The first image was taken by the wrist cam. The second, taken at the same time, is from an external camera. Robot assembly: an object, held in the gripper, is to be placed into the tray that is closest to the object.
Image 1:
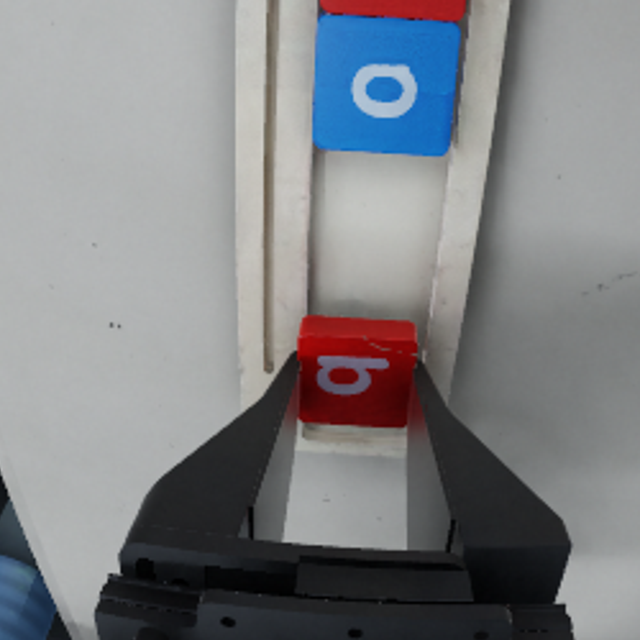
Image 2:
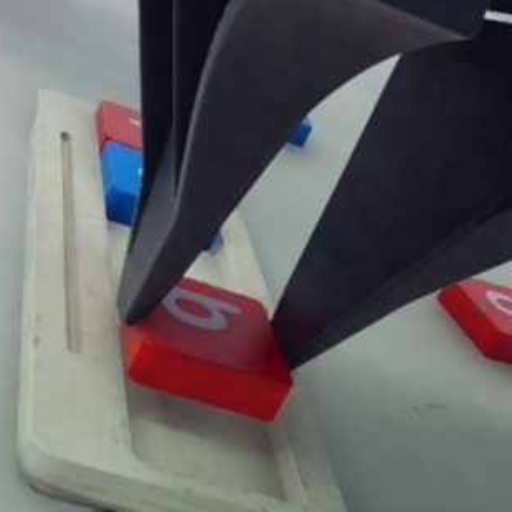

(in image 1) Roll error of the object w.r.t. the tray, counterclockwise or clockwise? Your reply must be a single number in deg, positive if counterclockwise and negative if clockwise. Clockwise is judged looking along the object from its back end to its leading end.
1
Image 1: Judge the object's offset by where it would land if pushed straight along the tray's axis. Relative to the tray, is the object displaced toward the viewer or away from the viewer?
Away from the viewer
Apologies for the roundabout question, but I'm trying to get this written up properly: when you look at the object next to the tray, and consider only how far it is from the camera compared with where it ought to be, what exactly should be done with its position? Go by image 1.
Move it closer to the camera
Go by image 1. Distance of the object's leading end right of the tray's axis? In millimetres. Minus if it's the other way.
-3
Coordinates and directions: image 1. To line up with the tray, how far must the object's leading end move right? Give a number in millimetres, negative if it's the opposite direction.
3
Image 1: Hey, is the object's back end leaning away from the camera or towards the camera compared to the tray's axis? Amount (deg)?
1 degree towards
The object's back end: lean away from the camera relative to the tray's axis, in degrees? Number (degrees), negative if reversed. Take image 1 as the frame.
-1
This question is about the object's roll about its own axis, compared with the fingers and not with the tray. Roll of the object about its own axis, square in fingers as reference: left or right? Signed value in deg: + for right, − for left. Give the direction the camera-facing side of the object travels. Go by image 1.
-1
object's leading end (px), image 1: [356, 363]
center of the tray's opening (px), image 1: [368, 310]
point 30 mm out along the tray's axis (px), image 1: [366, 383]
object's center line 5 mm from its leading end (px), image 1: [355, 374]
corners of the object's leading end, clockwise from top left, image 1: [300, 313], [417, 320], [407, 408], [299, 401]
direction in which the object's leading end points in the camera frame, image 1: [0.01, -0.43, 0.91]
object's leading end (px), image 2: [191, 356]
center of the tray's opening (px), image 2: [187, 321]
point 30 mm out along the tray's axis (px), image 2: [244, 207]
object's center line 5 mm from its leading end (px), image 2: [201, 336]
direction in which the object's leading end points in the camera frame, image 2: [-0.39, 0.84, 0.37]
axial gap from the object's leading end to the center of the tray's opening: 2 mm
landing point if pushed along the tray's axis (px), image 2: [187, 364]
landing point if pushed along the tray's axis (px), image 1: [356, 359]
